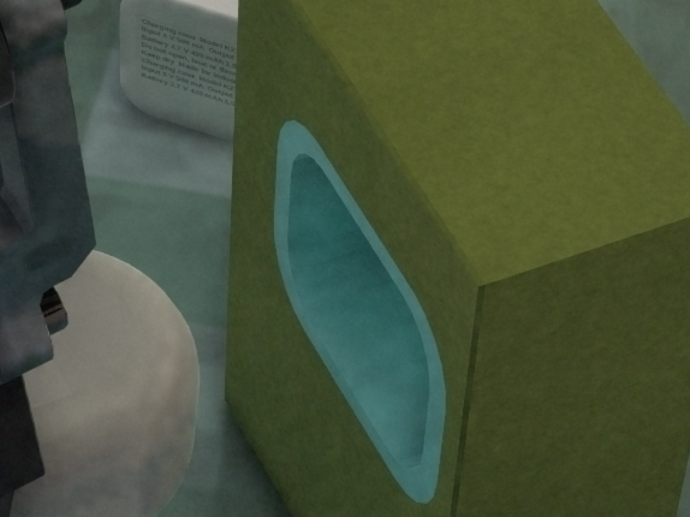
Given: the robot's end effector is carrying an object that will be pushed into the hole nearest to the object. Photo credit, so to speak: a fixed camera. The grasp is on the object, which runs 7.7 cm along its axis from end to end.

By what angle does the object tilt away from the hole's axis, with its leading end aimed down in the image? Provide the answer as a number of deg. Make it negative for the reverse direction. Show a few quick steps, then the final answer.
Leading end at (179, 352)
10 mm back along its center line: (107, 377)
If it were straight, that would be at (104, 377)
The difference has a component of 1.6 px down in the image
At about 8.15 px/mm, that's 1.6 / 8.15 = 0.2 mm
Its back end leans asin(0.2 / 10) = 1° that way, so its leading end points up in the image
Answer: -1
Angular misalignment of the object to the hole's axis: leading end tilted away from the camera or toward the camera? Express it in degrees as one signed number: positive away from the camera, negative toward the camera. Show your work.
If it were straight, the object would be seen about 74° from end-on
It's seen about 70° from end-on
Its back end leans 74 - 70 = 4° toward the camera, so its leading end points away from the camera
Answer: 4
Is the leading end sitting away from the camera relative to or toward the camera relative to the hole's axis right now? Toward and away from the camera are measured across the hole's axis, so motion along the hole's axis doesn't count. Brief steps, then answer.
Leading end at (179, 352), hole at (355, 312)
Gap along the axis ≈ 33.3 mm
Pushed straight in, it lands at (419, 274)
Its miss has a component of 71.9 px toward the camera
Scale that way ≈ 2.52 px/mm
Offset = 71.9 / 2.52 = 28.5 mm
Answer: Toward
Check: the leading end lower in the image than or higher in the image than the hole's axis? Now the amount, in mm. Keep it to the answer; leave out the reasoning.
Higher, 2.1 mm
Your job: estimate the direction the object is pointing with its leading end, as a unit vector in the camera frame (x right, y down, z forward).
[0.84, -0.32, 0.43]
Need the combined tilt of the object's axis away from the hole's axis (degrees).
5°
